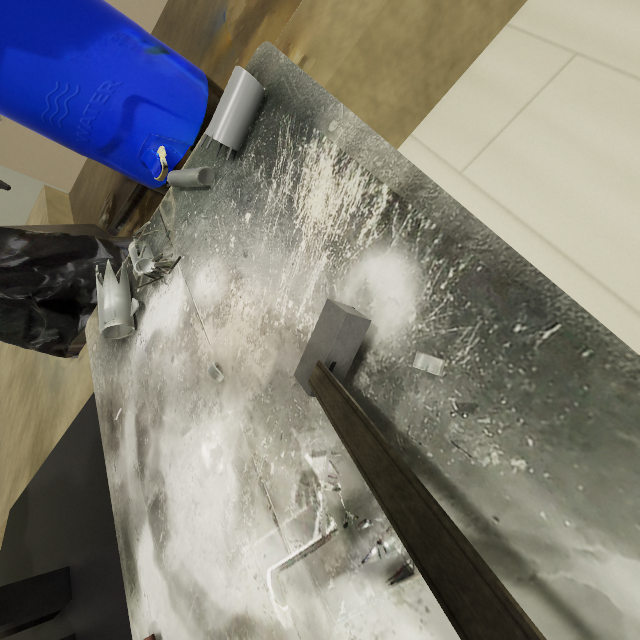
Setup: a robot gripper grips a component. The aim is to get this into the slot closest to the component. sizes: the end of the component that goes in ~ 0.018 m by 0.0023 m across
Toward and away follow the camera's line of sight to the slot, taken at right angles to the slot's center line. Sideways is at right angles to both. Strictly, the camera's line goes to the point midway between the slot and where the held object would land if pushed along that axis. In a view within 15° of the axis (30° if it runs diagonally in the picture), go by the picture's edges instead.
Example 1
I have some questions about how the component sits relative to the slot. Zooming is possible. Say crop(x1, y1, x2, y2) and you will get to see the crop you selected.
crop(270, 320, 370, 420)
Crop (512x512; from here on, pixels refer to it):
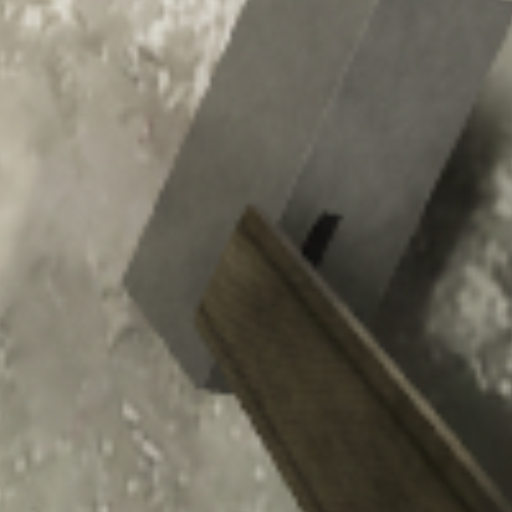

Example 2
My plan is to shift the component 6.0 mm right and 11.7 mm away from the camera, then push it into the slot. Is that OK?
Not yet. Tilt the component's back end 3° right, pivoting on its leading end. Then make that move, and push it straight in.

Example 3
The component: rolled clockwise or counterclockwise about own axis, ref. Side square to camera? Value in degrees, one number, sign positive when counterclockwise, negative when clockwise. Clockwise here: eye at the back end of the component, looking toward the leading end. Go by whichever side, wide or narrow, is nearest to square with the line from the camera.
+35

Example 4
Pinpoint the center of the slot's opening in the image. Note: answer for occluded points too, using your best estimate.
(300, 278)

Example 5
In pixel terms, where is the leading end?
(225, 264)

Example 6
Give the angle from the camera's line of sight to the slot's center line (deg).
40°

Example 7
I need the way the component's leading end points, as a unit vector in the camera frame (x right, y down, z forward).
[-0.36, -0.39, 0.85]

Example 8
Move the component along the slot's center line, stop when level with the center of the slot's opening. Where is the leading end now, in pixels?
(217, 255)

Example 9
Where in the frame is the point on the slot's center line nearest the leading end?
(308, 287)
